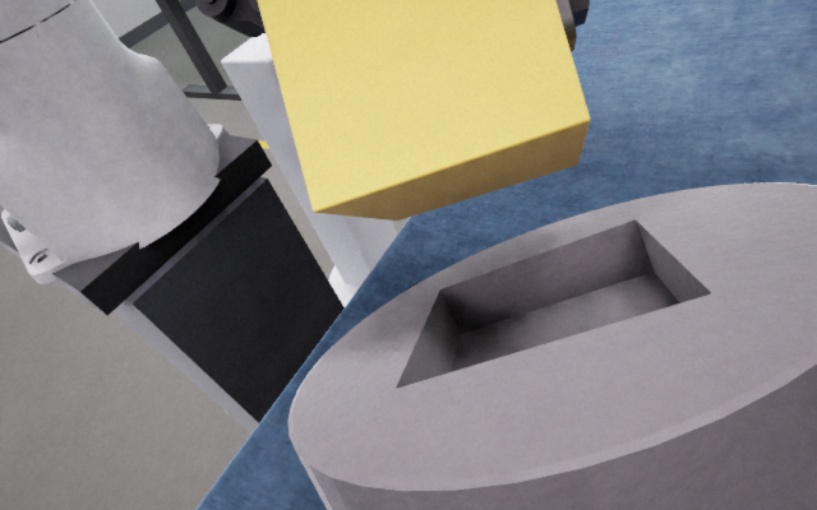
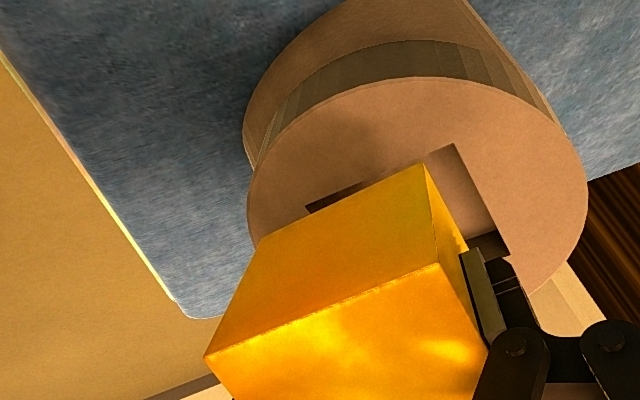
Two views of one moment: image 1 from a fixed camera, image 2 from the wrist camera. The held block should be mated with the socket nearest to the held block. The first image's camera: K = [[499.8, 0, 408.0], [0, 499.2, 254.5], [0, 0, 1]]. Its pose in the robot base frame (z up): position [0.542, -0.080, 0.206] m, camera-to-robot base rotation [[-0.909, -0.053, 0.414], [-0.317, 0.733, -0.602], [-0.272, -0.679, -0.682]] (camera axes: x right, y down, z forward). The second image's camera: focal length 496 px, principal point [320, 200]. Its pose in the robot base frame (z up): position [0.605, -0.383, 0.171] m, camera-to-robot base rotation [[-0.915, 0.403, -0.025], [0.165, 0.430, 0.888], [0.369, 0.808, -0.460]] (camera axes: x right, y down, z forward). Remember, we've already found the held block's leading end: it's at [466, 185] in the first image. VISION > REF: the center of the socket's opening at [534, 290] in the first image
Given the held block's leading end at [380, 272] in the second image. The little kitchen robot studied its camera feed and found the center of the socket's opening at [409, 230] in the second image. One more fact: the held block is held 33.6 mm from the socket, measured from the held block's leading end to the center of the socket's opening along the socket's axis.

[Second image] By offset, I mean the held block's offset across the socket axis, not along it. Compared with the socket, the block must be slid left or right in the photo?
Right
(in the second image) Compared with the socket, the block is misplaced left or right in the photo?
Left
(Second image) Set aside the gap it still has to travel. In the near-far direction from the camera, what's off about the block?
It's too near the camera.
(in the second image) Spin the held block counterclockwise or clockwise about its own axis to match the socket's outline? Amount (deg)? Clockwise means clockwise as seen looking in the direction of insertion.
Clockwise, 0.6°
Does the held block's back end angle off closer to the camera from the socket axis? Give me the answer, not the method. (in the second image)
Yes
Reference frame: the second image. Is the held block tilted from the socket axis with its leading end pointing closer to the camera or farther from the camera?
Farther
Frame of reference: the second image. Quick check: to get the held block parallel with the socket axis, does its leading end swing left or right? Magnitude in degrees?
Left, 1.1°
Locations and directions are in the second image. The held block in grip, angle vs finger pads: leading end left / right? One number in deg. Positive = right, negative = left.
0.2
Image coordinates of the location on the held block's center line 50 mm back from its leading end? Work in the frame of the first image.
[422, 29]
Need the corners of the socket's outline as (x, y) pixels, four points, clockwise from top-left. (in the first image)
[440, 289], [635, 219], [712, 293], [395, 388]
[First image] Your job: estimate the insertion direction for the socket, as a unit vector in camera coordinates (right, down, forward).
[0.41, 0.90, 0.17]
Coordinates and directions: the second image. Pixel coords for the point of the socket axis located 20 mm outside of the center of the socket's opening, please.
[412, 262]
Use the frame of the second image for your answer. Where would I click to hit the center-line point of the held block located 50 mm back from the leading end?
[376, 360]
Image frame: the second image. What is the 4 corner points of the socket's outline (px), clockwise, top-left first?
[304, 205], [453, 142], [511, 255], [376, 297]
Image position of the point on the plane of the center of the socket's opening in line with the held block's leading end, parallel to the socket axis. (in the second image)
[379, 216]
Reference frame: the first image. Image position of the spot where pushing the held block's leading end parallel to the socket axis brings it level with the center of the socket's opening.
[507, 284]
